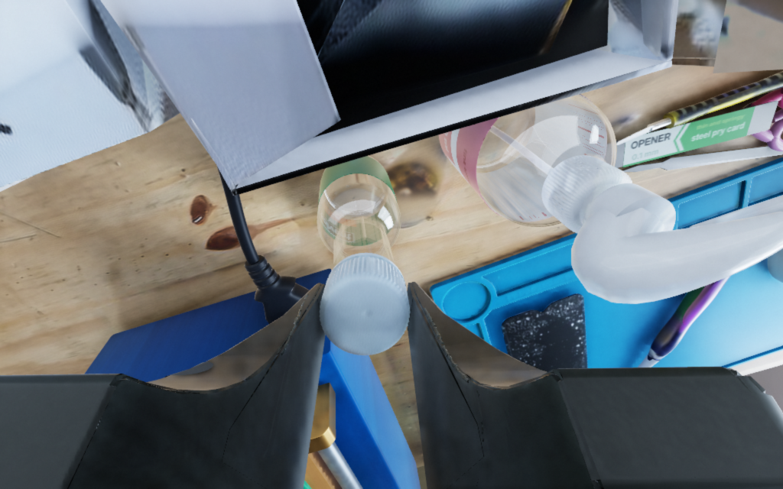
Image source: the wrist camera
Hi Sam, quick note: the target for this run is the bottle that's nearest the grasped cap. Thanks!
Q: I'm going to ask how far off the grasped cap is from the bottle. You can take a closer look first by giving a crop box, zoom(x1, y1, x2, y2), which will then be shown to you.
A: zoom(290, 190, 460, 360)
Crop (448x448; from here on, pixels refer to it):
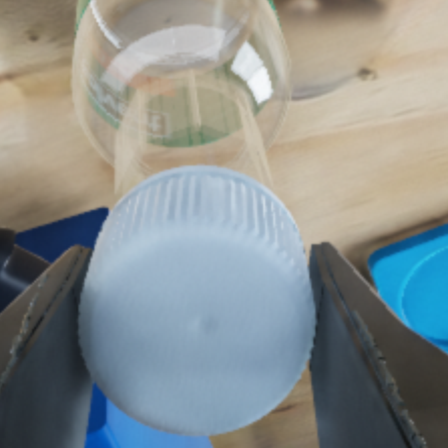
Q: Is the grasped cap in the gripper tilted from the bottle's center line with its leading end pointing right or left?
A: Right
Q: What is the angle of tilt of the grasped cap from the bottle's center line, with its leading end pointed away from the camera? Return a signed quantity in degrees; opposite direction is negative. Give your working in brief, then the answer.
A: Leading end at (200, 265)
20 mm back along its center line: (197, 323)
If it were straight, that would be at (211, 354)
The difference has a component of 29.4 px toward the camera
At about 5.77 px/mm, that's 29.4 / 5.77 = 5.1 mm
Its rear end leans asin(5.1 / 20) = 15° that way, so its leading end points away from the camera
Answer: 15
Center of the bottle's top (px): (195, 194)
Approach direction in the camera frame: [-0.13, -0.50, 0.86]
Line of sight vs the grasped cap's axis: 22°
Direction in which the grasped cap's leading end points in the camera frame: [-0.04, -0.27, 0.96]
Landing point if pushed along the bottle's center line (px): (192, 198)
